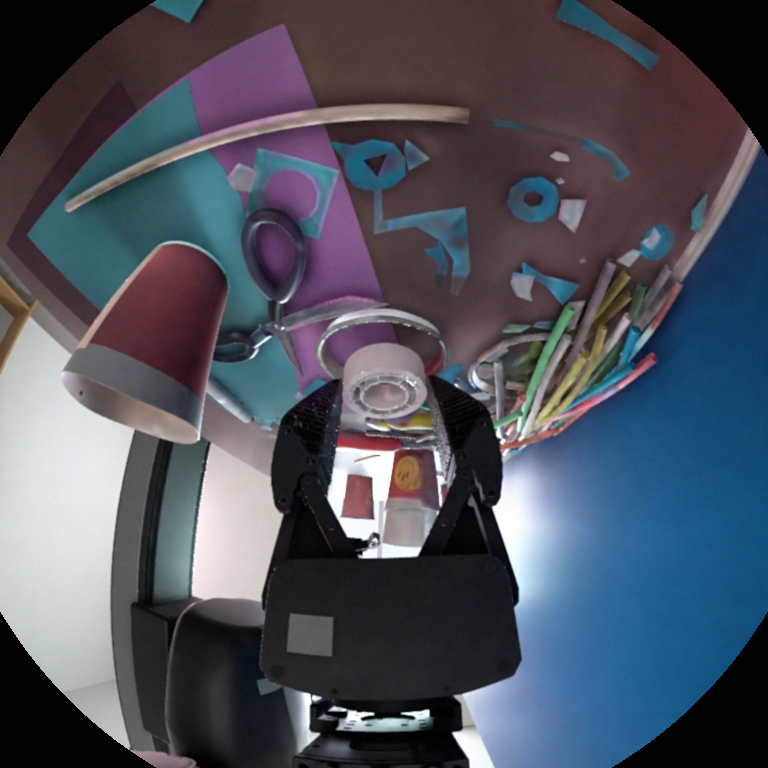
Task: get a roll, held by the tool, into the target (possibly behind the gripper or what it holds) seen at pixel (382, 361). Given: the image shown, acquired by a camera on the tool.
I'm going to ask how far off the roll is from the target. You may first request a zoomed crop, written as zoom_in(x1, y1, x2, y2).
zoom_in(240, 240, 460, 460)
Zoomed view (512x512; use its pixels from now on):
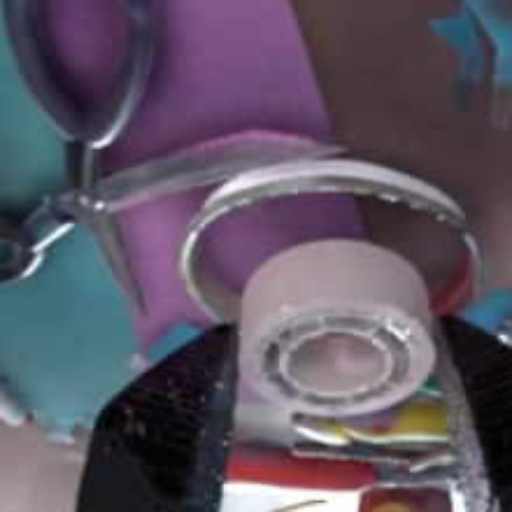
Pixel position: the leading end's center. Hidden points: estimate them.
[335, 306]
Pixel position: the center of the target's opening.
[331, 281]
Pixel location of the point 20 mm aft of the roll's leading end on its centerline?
[337, 363]
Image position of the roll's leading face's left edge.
[243, 306]
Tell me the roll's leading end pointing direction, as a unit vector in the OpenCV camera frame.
[-0.02, -0.78, 0.63]
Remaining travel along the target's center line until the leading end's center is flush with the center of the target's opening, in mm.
5.6 mm
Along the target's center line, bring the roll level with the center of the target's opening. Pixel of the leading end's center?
[335, 289]
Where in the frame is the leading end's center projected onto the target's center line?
[330, 298]
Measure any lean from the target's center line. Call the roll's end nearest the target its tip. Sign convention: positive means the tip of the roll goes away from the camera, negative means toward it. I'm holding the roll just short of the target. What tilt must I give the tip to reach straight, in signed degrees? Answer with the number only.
-11
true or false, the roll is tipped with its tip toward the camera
false
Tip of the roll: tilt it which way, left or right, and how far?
3° to the right
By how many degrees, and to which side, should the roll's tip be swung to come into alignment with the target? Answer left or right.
3 degrees, right
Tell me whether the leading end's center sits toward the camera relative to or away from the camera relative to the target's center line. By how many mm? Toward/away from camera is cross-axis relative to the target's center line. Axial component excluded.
away, 3.9 mm
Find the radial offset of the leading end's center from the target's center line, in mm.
4.1 mm
